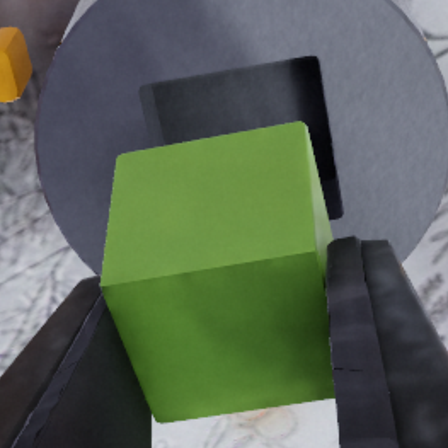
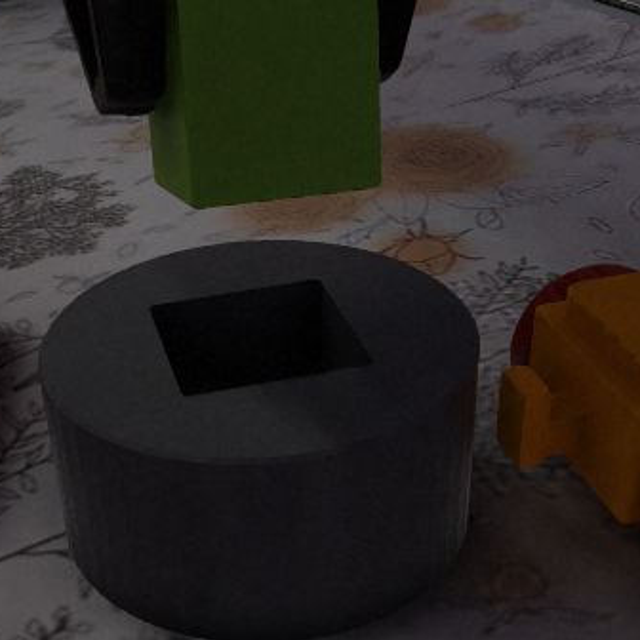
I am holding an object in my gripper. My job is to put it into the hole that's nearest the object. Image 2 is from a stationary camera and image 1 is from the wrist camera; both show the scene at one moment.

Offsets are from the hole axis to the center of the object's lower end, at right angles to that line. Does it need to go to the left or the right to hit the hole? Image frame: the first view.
right

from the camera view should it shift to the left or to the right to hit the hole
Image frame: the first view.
to the right

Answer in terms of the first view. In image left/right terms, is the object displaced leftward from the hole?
Yes

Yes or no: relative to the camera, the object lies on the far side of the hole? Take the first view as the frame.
No

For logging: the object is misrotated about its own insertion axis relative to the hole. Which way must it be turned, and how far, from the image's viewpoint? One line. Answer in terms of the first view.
clockwise 2 degrees

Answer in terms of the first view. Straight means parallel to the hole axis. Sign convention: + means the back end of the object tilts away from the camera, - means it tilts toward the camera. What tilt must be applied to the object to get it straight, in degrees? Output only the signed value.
-14

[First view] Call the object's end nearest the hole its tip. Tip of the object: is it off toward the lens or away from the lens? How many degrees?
Toward the lens, 14°
